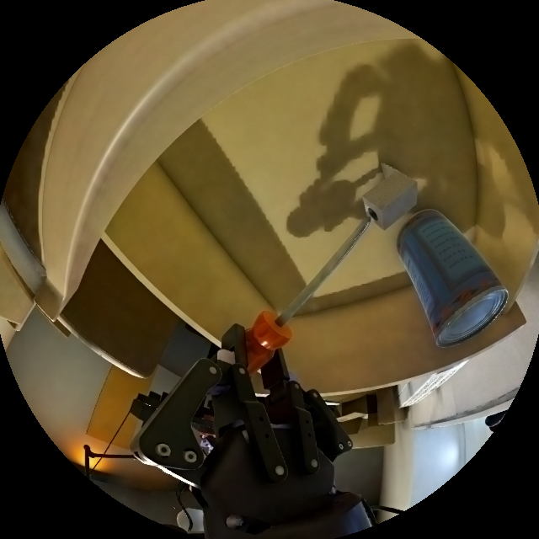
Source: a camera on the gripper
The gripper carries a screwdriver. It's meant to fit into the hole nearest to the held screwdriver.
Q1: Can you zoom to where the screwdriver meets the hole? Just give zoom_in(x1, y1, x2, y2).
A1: zoom_in(300, 170, 400, 270)
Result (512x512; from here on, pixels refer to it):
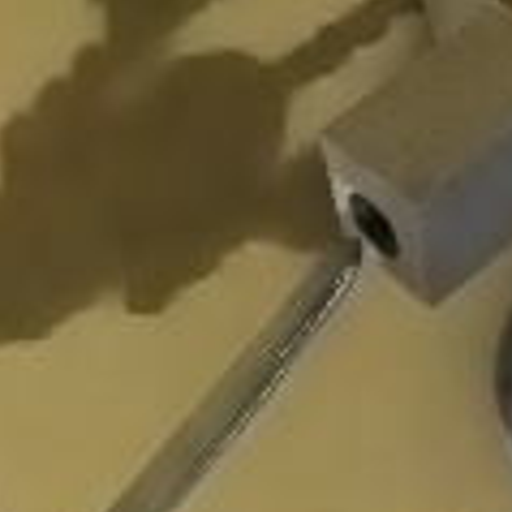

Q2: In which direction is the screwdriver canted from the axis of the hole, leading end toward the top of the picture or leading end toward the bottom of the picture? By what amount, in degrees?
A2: up, 14°

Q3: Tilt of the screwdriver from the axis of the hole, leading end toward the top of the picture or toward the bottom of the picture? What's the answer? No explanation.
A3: up

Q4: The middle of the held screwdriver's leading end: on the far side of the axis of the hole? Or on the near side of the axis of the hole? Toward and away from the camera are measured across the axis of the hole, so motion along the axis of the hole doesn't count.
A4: far side

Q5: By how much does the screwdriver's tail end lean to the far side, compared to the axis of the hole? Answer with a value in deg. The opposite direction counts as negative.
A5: -1

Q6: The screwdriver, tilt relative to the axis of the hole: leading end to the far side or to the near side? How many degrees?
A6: far side, 1°

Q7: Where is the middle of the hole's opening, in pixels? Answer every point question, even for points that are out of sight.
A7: [373, 226]

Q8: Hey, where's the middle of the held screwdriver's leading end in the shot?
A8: [359, 239]

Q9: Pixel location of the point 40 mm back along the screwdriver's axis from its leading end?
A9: [182, 461]

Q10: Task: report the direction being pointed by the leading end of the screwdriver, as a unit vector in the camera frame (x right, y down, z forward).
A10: [0.64, -0.75, -0.17]

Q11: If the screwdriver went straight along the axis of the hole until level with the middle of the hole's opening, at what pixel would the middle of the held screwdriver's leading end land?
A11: [366, 234]

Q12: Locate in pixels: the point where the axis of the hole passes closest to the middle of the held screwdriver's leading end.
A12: [366, 231]
